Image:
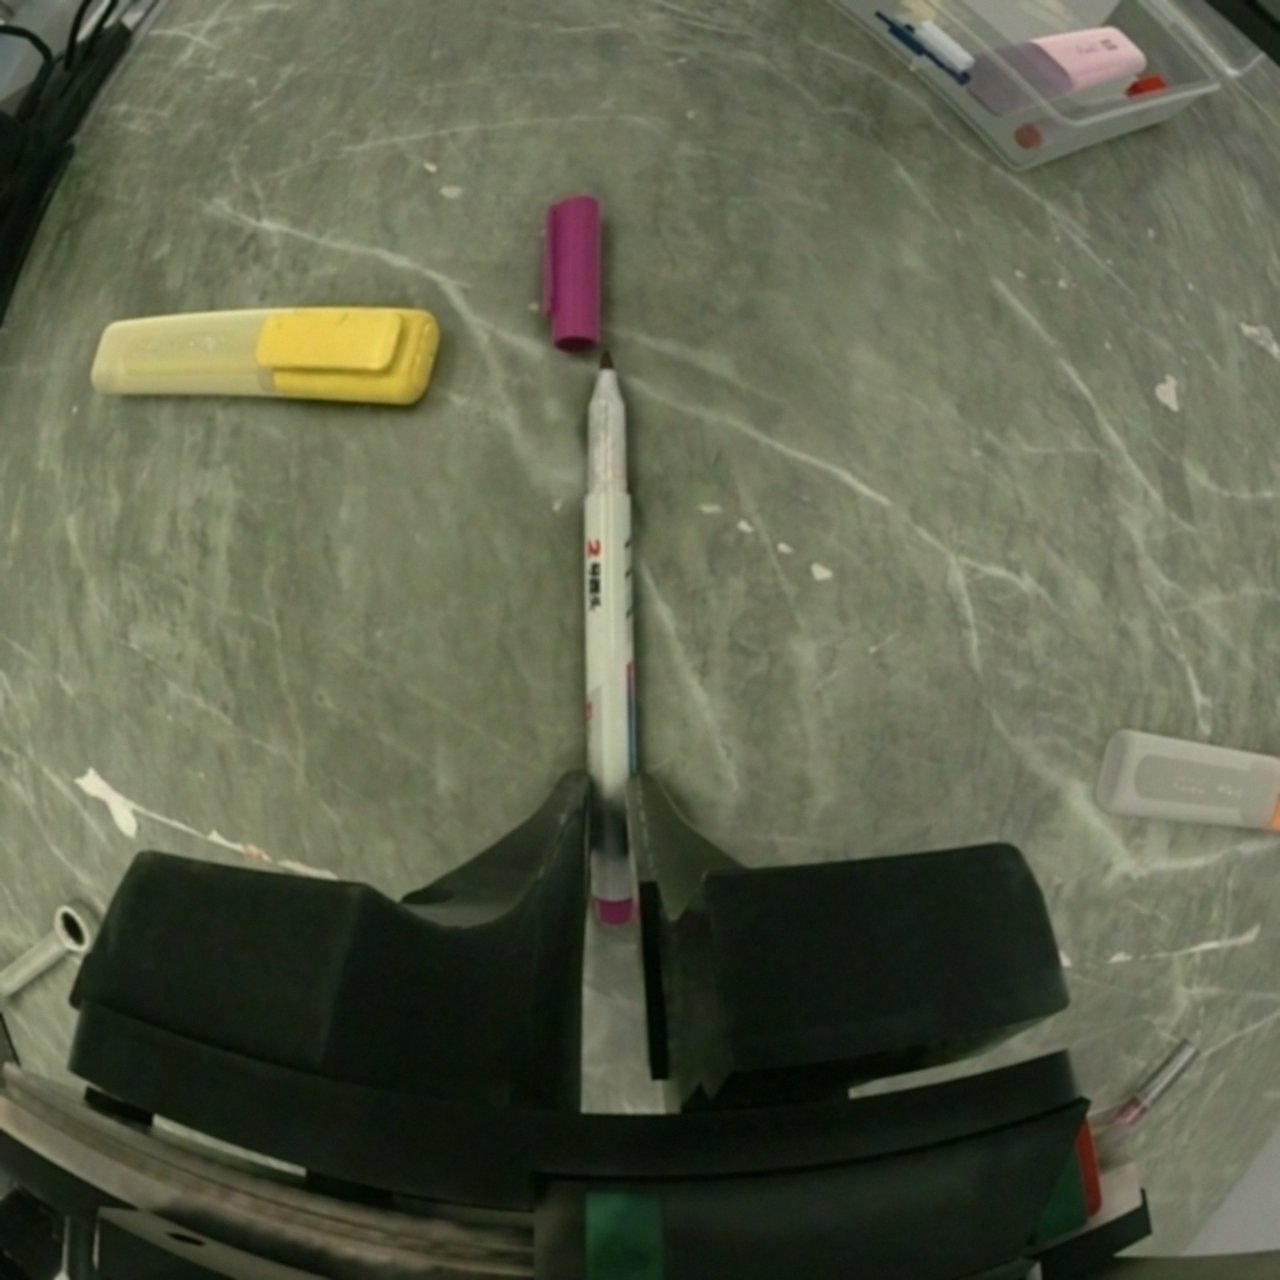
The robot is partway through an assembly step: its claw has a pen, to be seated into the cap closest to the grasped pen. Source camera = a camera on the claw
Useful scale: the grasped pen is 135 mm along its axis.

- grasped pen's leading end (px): (606, 350)
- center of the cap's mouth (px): (575, 344)
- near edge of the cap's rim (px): (575, 336)
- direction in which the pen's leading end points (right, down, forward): [-0.01, -1.00, -0.06]
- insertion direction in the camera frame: [-0.03, -1.00, -0.05]
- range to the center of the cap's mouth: 15.5 cm
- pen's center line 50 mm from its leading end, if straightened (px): (610, 561)
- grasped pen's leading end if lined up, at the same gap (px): (575, 352)
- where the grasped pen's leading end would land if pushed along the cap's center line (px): (606, 343)
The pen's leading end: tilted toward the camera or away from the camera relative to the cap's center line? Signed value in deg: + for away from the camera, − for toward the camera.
0
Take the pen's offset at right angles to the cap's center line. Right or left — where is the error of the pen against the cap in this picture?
Right
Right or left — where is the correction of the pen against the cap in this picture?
Left
